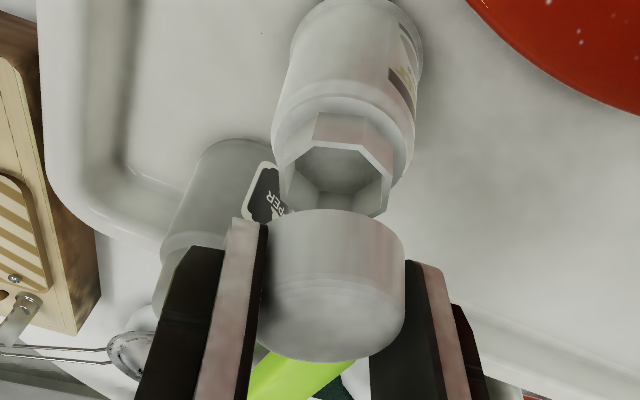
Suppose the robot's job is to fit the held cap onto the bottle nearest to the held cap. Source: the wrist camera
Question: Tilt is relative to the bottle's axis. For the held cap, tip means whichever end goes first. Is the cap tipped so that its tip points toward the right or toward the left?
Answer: Its tip points toward the left.
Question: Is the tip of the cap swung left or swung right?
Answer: It's swung left.
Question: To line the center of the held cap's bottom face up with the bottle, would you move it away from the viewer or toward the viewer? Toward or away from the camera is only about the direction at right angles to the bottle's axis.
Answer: Toward
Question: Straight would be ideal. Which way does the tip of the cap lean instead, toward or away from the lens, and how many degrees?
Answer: Toward the lens, 4°
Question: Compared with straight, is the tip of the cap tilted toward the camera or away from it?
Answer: The tip is tilted 4° toward the camera.
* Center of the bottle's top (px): (333, 188)
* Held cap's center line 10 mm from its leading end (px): (324, 306)
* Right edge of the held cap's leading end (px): (402, 266)
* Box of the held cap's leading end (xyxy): [245, 209, 404, 301]
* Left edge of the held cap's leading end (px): (244, 257)
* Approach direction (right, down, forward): [0.14, -0.67, 0.73]
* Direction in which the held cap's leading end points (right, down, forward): [0.01, -0.73, 0.69]
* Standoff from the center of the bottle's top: 15.8 mm
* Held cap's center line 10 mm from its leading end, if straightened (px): (317, 304)
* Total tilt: 8°
